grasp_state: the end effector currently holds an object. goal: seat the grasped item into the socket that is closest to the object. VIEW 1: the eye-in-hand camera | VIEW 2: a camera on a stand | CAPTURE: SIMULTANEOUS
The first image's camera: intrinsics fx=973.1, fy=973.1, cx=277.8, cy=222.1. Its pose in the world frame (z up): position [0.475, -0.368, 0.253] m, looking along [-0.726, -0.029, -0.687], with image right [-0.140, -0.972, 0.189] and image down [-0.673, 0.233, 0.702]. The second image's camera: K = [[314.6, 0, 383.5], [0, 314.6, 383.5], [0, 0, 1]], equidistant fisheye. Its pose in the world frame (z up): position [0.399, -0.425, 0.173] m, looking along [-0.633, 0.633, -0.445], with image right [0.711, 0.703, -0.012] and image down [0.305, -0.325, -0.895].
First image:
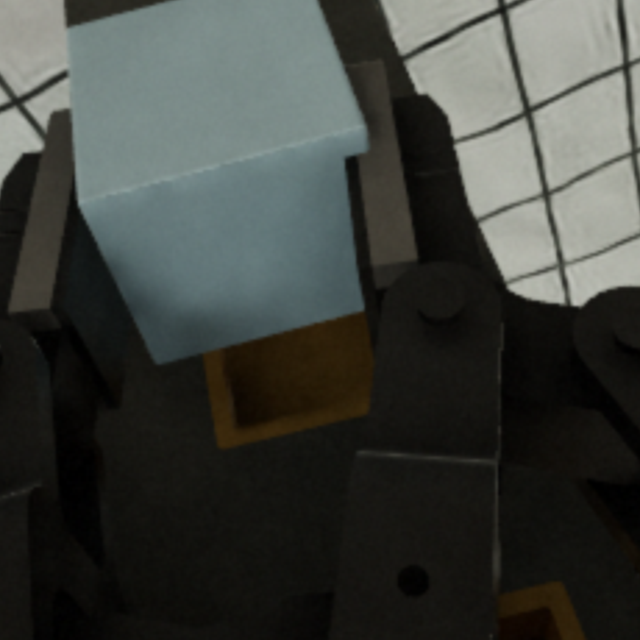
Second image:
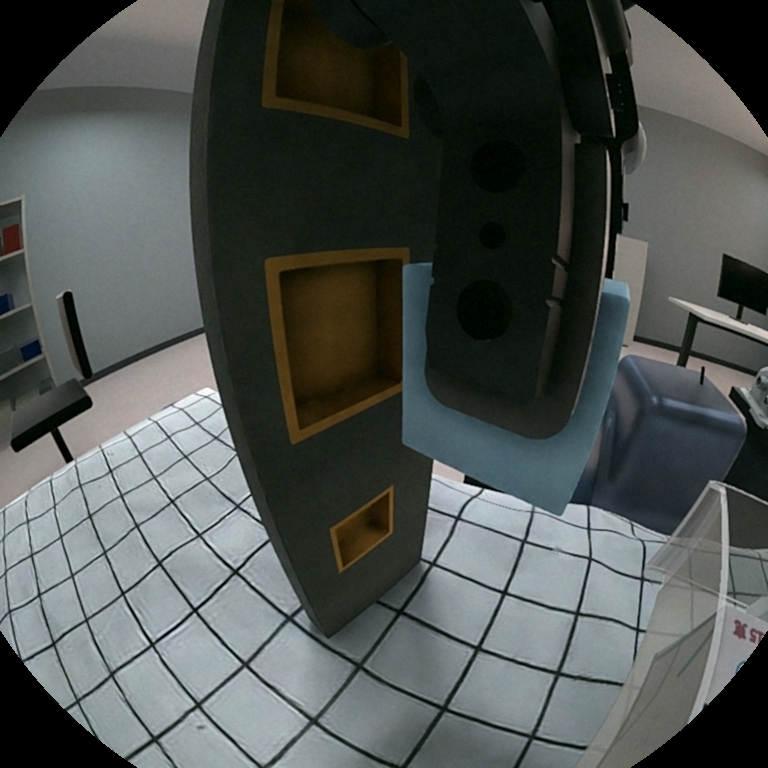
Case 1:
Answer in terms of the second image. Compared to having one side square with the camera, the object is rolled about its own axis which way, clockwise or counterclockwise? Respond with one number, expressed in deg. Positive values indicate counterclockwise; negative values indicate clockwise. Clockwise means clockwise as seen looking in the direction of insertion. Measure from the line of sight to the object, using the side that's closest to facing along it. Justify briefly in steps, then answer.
Across its leading end, its midline runs from (446, 411) to (454, 260)
Square to the camera, that would run from (432, 418) to (468, 265)
So it's rolled about 20° counterclockwise
Answer: +20
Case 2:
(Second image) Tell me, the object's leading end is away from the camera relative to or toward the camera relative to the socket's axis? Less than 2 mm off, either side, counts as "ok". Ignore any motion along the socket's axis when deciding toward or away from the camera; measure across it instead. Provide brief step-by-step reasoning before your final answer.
The second image: leading end at (451, 341), socket at (352, 338)
The first image: leading end at (253, 244), socket at (321, 311)
Let g be the gap along the axis, d the offset away from the second image's camera, and s the offset downward in the second image
s ≈ -5.7 mm
In the second image it looks 20.9 mm out along the axis: 0.68 g + 0.74 d + 0.04 s = 20.9
In the first image it looks -8.7 mm across the axis (right is positive): -0.94 d + 0.33 s = -8.7
Solving: g = 23.2 mm, d = 7.3 mm
Answer: Away
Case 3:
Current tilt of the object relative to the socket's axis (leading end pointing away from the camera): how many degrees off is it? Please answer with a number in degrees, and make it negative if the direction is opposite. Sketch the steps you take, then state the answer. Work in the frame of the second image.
Leading end at (451, 341)
30 mm back along its center line: (584, 378)
If it were straight, that would be at (583, 382)
The difference has a component of 0.5 px away from the camera
At about 0.55 px/mm, that's 0.5 / 0.55 = 0.9 mm
Its tail end leans asin(0.9 / 30) = 2° that way, so its leading end points toward the camera
Answer: -2
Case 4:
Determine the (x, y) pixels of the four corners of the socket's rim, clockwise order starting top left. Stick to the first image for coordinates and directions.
(202, 256), (396, 210), (460, 375), (233, 430)
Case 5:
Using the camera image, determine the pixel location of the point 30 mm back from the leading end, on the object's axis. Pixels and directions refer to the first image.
(210, 101)
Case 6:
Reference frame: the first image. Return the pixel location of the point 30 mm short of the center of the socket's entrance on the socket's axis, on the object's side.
(300, 192)
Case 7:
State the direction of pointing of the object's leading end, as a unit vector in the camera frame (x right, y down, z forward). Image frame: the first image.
[0.17, 0.65, 0.74]
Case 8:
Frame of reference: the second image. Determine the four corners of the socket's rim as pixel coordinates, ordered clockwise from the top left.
(278, 271), (402, 257), (401, 382), (299, 431)
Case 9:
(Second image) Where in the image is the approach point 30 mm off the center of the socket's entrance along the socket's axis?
(453, 371)
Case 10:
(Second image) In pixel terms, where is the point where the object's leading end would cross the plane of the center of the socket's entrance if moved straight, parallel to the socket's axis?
(377, 322)
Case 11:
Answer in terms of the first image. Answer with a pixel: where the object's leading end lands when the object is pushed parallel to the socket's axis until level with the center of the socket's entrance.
(274, 333)
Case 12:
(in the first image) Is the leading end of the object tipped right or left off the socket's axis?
Right
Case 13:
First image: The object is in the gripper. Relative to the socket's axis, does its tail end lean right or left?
Left
